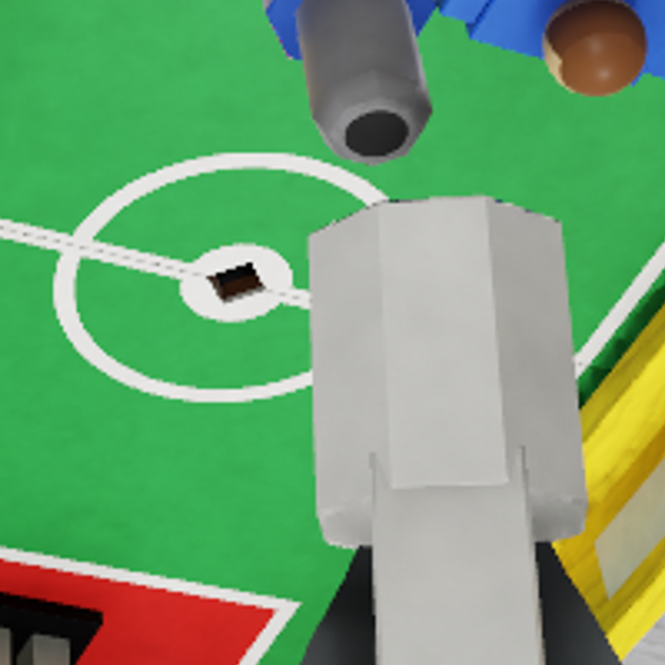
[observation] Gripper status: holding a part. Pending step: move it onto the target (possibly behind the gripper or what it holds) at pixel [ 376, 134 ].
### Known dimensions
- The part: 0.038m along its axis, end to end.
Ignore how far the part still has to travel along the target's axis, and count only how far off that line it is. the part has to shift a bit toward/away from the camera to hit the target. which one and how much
away, 1 mm
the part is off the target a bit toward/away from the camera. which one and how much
toward, 1 mm
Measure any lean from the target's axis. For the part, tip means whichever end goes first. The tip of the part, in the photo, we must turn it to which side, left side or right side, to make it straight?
left
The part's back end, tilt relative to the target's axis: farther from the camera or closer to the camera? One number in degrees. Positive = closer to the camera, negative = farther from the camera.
-20
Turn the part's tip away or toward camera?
away
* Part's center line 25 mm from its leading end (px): (460, 646)
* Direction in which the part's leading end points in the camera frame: [-0.01, -0.85, 0.52]
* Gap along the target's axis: 12 mm
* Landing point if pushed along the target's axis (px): (406, 112)
